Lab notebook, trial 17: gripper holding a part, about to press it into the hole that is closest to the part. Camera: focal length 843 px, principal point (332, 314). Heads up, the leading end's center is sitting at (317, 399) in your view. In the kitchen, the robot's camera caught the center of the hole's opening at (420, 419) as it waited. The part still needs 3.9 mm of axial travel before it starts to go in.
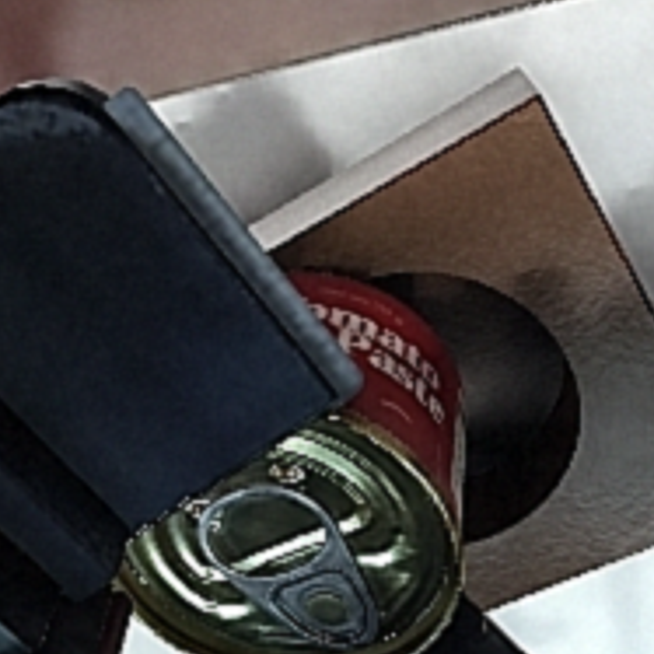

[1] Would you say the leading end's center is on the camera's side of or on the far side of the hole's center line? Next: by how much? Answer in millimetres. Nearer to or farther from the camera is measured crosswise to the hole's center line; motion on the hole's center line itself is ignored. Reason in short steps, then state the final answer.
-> Leading end at (317, 399), hole at (420, 419)
Gap along the axis ≈ 3.9 mm
Pushed straight in, it lands at (320, 390)
Its miss has a component of 9.8 px towards the camera
Scale that way ≈ 4.87 px/mm
Offset = 9.8 / 4.87 = 2.0 mm
Final answer: camera's side, 2.0 mm
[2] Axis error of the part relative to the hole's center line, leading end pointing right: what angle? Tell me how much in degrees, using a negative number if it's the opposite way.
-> 1
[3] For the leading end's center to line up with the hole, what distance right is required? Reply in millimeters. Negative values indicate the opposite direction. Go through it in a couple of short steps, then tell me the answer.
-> Leading end at (317, 399), hole at (420, 419)
Gap along the axis ≈ 3.9 mm
Pushed straight in, it lands at (320, 390)
Its miss has a component of 103.0 px left
Scale that way ≈ 5.49 px/mm
Offset = 103.0 / 5.49 = 18.8 mm
Final answer: 18.8
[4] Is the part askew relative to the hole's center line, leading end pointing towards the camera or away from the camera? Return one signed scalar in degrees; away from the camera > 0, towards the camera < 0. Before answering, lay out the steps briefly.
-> Leading end at (317, 399)
30 mm back along its center line: (280, 515)
If it were straight, that would be at (288, 493)
The difference has a component of 23.9 px away from the camera
At about 5.7 px/mm, that's 23.9 / 5.7 = 4.2 mm
Its rear end leans asin(4.2 / 30) = 8° that way, so its leading end points towards the camera
Final answer: -8
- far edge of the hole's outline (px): (393, 545)
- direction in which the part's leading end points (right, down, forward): [0.17, -0.48, 0.86]
